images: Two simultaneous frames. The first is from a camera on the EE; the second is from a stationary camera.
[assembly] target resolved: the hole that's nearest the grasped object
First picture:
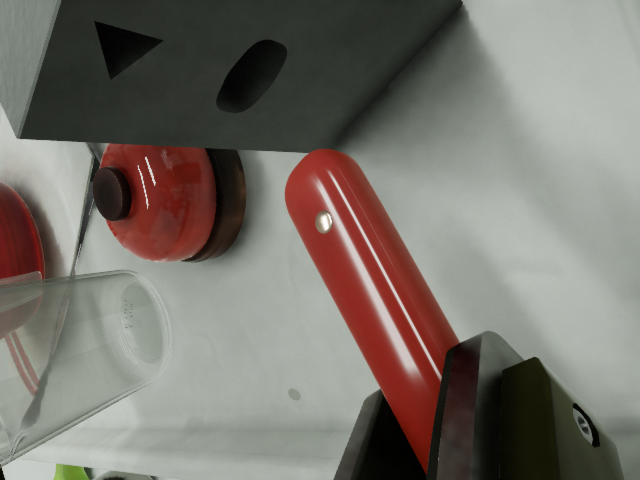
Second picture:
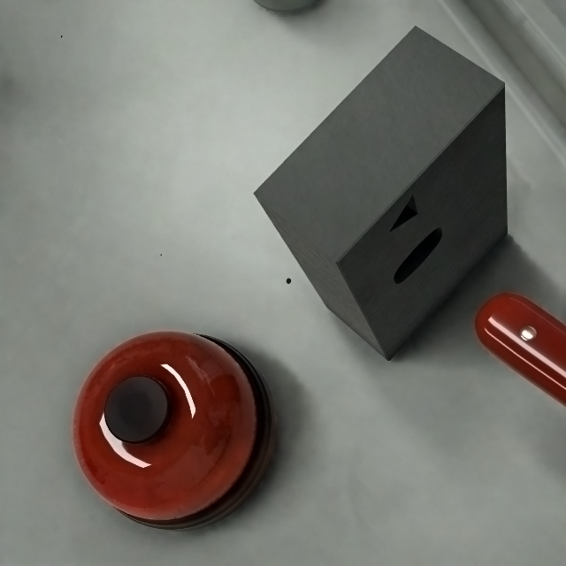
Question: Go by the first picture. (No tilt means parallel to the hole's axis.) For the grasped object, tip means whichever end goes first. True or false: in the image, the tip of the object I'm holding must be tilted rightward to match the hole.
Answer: False

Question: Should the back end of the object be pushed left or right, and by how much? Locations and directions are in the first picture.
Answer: Right, 5°

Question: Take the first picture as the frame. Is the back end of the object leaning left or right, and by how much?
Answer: Left, 5°

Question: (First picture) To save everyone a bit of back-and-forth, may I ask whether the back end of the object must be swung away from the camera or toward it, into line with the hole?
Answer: Away
